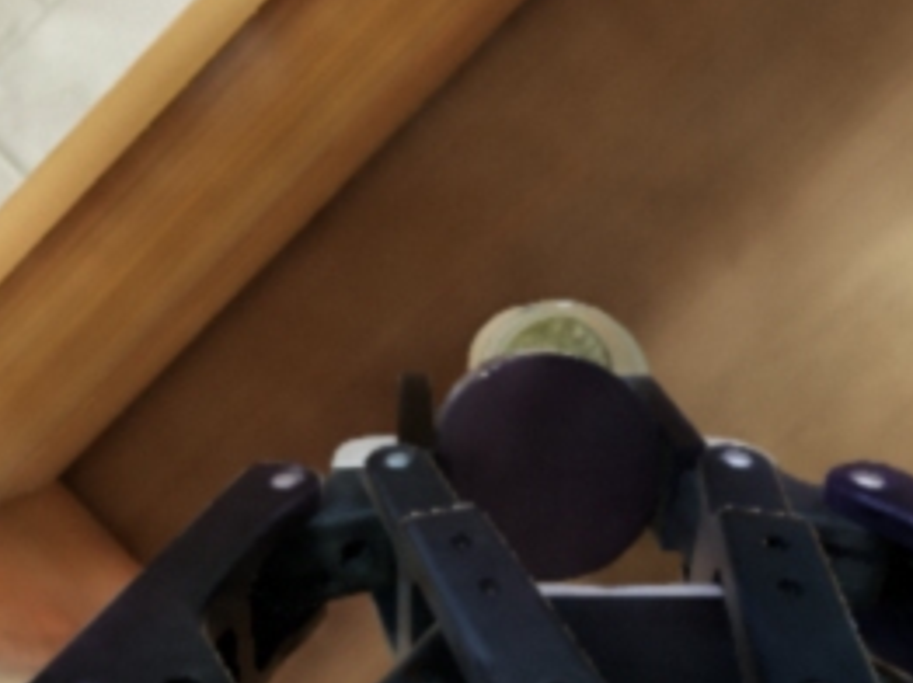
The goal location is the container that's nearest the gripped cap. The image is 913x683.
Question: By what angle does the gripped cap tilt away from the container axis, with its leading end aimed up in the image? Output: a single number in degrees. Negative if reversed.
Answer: 2
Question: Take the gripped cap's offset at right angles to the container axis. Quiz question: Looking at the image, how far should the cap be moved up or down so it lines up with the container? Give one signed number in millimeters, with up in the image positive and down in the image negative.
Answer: +12 mm
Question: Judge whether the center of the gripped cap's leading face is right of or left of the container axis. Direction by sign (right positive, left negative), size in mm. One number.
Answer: -10
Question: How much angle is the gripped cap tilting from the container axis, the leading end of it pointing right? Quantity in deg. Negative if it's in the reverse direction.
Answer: -4
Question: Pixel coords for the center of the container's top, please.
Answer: [566, 387]
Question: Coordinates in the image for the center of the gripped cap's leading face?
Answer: [535, 456]
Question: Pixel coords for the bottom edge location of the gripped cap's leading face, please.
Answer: [534, 562]
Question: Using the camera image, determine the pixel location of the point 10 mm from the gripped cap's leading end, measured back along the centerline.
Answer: [545, 467]
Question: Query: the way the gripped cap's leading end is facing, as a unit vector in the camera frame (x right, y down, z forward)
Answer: [0.01, -0.05, 1.00]
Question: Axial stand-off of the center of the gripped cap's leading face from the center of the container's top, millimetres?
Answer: Unclear when looking along the axis: roughly 8 to 27 mm. A look from the side would help.
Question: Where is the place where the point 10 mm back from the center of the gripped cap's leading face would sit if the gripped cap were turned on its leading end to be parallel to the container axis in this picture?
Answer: [541, 465]
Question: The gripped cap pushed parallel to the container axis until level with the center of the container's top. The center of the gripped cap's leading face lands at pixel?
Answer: [524, 437]
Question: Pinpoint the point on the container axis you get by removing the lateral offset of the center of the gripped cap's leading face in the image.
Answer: [583, 397]
